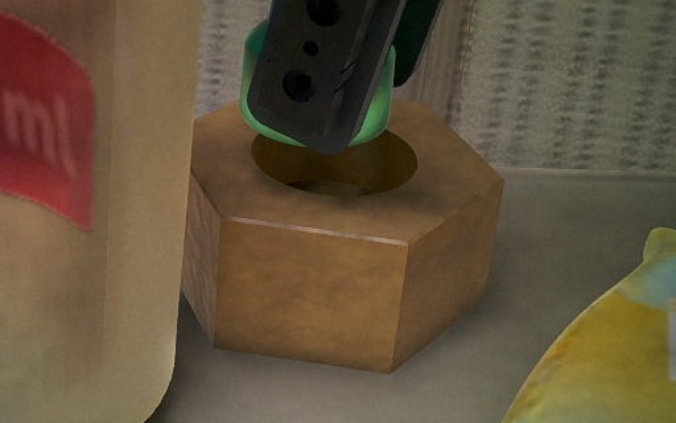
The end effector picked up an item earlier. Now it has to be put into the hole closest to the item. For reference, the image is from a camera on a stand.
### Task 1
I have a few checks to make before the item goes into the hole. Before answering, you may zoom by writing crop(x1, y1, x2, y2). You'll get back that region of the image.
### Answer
crop(60, 0, 480, 420)
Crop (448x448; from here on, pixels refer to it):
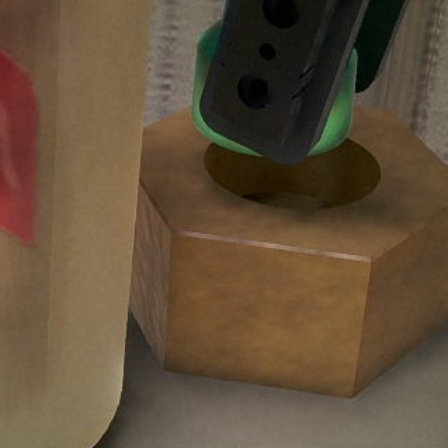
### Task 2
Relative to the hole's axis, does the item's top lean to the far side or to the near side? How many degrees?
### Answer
Far side, 0.7°
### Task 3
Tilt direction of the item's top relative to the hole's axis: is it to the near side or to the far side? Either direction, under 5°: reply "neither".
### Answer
neither
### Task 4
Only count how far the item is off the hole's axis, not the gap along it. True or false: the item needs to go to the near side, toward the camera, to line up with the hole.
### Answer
False
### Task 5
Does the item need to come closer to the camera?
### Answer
No.
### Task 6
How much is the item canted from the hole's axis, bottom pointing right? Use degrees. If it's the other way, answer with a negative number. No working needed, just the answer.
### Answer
0.4
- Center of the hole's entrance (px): (292, 164)
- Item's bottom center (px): (271, 122)
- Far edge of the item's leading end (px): (275, 89)
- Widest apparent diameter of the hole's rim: 178 px
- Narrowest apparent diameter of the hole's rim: 84 px
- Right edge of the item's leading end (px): (351, 130)
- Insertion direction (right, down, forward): [-0.09, 0.86, 0.51]
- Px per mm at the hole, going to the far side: 2.3
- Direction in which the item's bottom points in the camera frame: [-0.09, 0.86, 0.50]
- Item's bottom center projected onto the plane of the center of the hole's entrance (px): (266, 171)
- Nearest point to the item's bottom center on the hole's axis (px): (297, 115)
